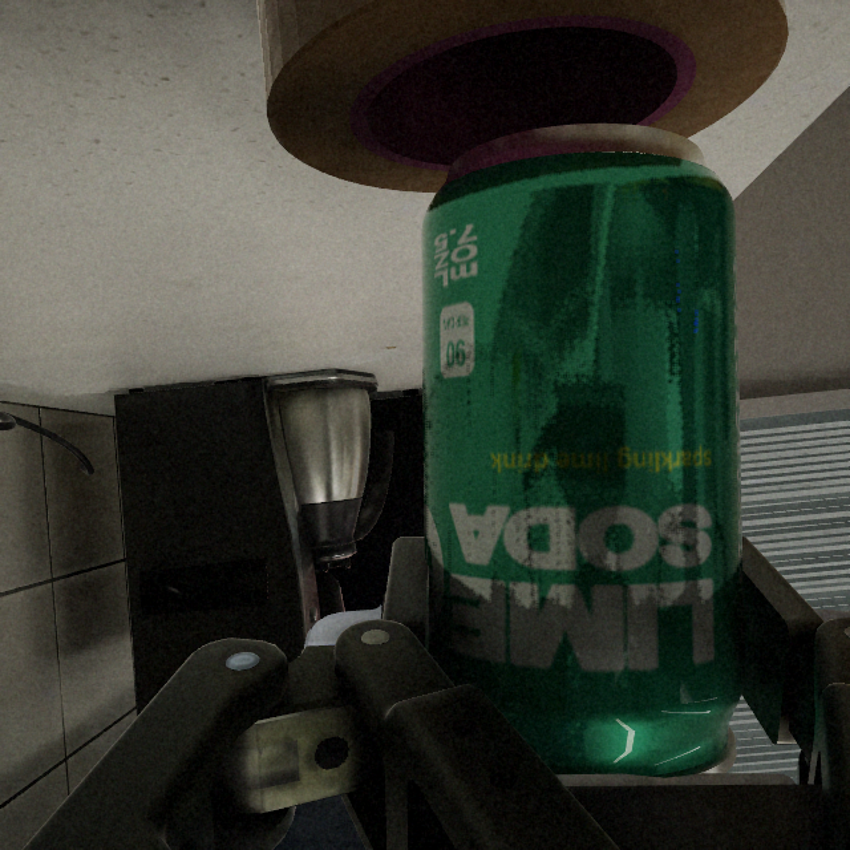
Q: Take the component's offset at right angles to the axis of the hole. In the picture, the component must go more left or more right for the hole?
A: More left
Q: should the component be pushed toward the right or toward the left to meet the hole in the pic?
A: toward the left
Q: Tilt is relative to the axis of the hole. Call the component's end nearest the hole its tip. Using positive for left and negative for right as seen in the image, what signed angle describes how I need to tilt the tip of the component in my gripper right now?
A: 5°
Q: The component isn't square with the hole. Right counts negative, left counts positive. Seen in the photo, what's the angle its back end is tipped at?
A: 5°
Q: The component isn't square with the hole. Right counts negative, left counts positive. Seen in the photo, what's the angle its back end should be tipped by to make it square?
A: -5°
